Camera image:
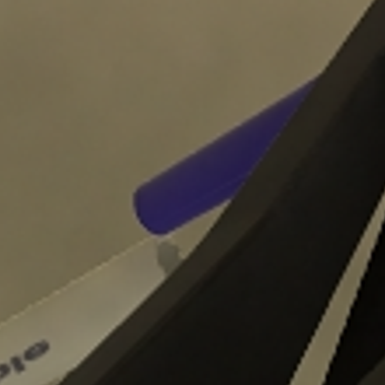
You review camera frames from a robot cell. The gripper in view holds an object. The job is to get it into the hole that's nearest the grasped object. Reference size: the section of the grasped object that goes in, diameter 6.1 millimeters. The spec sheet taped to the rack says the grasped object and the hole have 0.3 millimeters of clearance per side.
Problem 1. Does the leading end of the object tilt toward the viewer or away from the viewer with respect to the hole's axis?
away
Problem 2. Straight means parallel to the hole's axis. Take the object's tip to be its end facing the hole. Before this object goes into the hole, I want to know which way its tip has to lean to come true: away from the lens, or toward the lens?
Toward the lens
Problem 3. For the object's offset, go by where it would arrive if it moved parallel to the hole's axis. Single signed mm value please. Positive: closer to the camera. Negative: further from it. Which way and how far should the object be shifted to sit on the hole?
-6.8
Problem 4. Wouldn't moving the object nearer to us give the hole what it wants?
No
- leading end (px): x=155, y=207
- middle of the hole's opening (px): x=173, y=266
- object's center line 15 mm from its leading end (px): x=246, y=155
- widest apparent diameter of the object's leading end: 57 px
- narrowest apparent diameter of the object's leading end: 41 px
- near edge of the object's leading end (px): x=137, y=217
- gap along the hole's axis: 3.8 mm
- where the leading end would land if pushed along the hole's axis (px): x=126, y=224
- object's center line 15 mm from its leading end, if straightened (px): x=273, y=138
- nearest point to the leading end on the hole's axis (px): x=202, y=250
